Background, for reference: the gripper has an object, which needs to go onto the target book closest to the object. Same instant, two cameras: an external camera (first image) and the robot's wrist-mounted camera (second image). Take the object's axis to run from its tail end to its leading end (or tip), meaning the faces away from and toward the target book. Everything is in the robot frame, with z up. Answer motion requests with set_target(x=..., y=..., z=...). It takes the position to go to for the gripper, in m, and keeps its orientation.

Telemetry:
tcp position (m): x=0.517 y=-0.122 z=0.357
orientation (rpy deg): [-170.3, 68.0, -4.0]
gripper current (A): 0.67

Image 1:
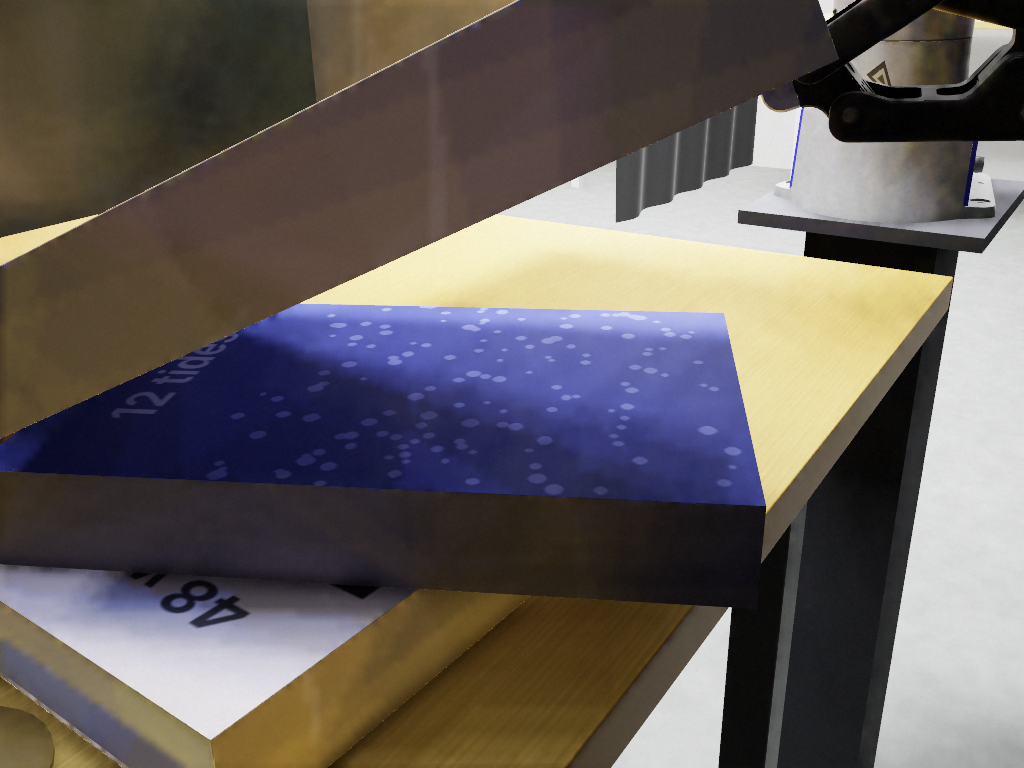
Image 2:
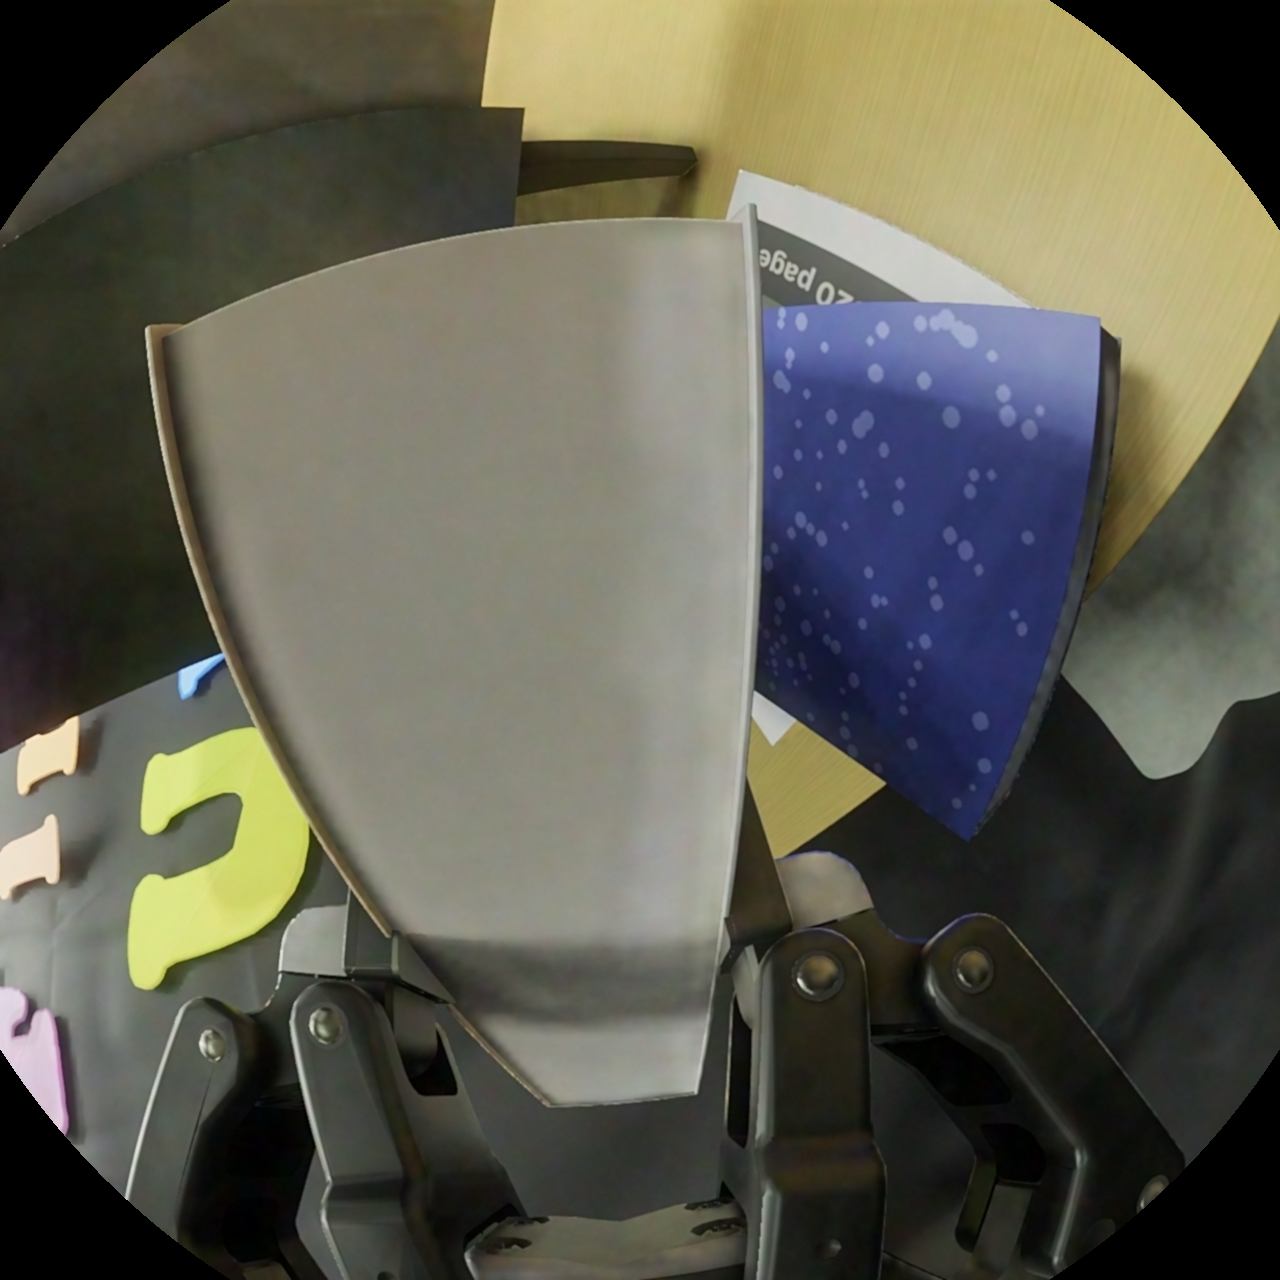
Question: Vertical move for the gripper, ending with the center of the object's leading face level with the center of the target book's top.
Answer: set_target(x=0.517, y=-0.122, z=0.294)
